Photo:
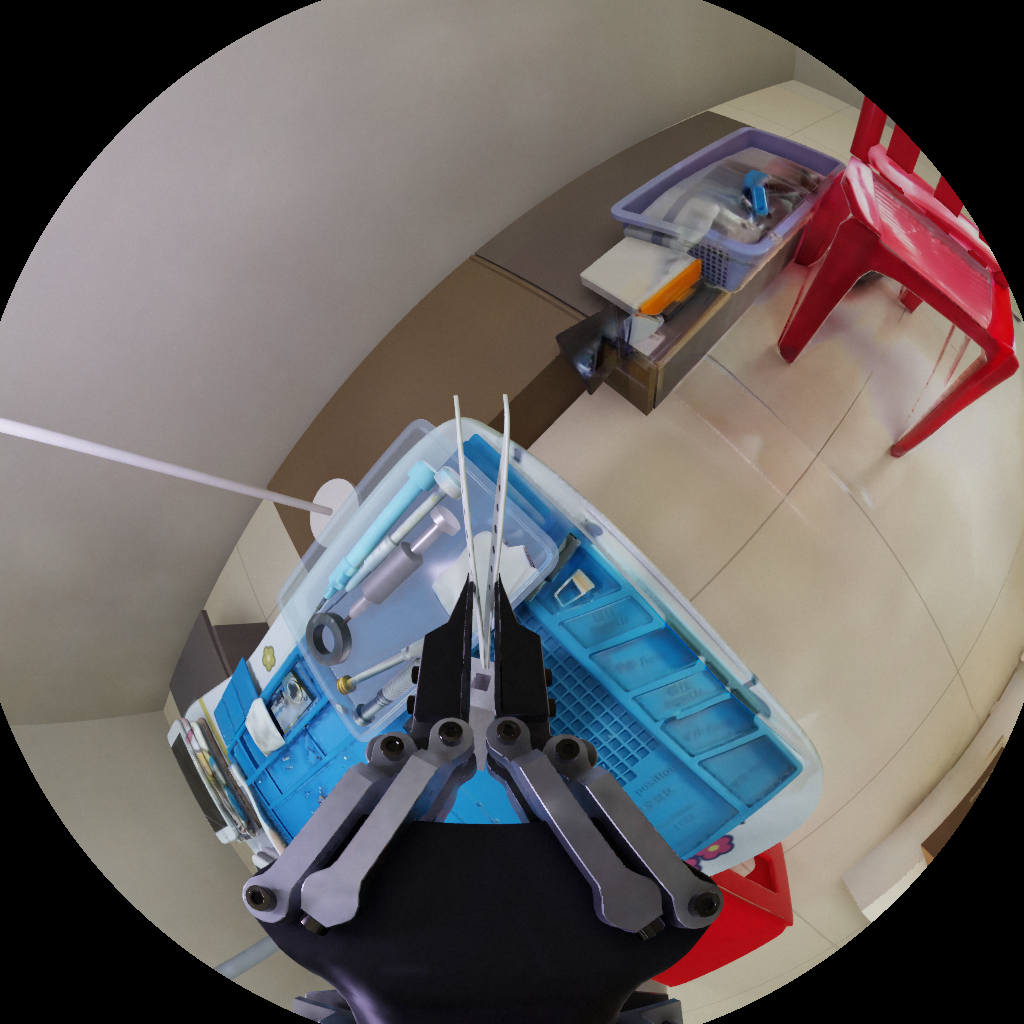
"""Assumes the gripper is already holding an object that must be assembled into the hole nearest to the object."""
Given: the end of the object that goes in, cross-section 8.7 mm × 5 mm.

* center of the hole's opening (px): [481, 681]
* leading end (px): [484, 662]
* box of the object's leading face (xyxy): [479, 656, 489, 669]
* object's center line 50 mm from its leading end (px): [483, 570]
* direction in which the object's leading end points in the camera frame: [-0.04, 0.90, 0.44]
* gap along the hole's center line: 11.6 mm
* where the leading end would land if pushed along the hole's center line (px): [481, 681]

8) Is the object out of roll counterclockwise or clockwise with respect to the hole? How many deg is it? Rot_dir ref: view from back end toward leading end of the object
counterclockwise, 23.9°

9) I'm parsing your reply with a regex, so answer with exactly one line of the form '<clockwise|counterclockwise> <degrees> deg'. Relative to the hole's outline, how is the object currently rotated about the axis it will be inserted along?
counterclockwise 23.9 deg

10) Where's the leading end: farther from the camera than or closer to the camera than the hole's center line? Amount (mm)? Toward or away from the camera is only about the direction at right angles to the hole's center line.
farther, 0.1 mm

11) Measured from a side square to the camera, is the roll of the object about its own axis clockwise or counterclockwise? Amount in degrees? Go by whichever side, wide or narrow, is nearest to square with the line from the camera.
counterclockwise, 10.4°

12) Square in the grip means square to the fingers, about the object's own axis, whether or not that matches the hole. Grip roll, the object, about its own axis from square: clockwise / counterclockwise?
counterclockwise

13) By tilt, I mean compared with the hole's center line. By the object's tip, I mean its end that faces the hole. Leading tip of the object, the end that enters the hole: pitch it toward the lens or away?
Toward the lens

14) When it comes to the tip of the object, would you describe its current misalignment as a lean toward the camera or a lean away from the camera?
Away

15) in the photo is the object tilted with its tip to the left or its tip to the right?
right

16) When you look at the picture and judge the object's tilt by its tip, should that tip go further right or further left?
The tip should go further left.
